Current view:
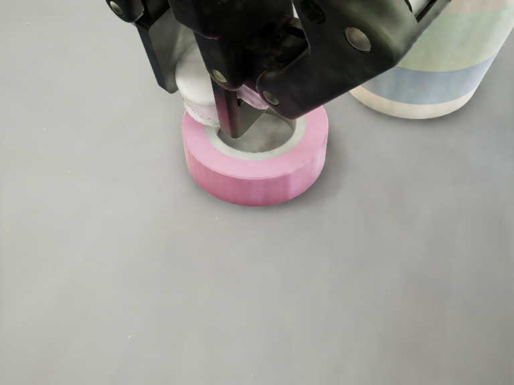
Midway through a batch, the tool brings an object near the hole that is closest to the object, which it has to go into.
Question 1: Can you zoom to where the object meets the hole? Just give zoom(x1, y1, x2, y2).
zoom(110, 0, 390, 280)
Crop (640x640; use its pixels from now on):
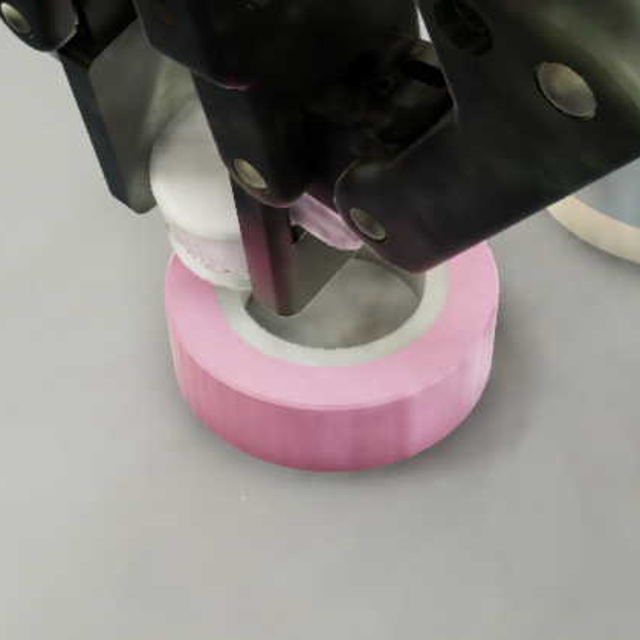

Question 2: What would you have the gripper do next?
Swing the object's top 8° to the right and 19° away from the viewer, pivoting on its leading end. Move the object 11.6 mm to the right and 10.2 mm toward the viewer. Then guide it straight in.

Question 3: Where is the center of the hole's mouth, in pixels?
[331, 278]

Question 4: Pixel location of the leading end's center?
[253, 211]

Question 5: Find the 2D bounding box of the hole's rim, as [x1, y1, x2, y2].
[236, 213, 425, 348]

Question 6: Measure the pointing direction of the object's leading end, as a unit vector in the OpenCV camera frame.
[0.12, 0.31, 0.94]

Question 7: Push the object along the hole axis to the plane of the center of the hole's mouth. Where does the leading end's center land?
[255, 235]
